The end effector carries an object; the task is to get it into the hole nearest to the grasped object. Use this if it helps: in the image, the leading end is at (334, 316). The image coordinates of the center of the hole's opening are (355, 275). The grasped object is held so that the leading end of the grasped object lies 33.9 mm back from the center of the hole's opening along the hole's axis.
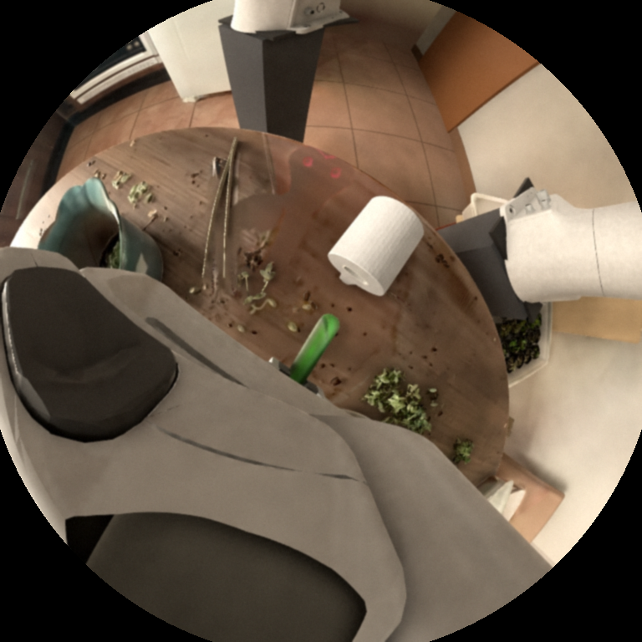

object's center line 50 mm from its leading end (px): (295, 375)
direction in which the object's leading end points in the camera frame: [0.54, -0.83, 0.15]
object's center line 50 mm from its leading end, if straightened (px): (293, 371)
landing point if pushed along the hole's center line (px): (361, 278)
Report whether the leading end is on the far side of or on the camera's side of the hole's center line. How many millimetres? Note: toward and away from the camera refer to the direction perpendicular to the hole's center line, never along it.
Hard to tell from this view: probably between 5.0 mm to the camera's side and 9.0 mm to the far side. A closer look or another angle would help.
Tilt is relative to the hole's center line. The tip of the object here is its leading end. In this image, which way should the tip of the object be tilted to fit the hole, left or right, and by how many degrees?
Right, 3.0 degrees
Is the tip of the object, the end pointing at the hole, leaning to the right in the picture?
No
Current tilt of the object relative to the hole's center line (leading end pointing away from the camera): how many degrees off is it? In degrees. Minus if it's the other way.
8.6
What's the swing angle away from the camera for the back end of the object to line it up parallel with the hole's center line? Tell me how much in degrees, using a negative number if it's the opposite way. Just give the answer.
8.6
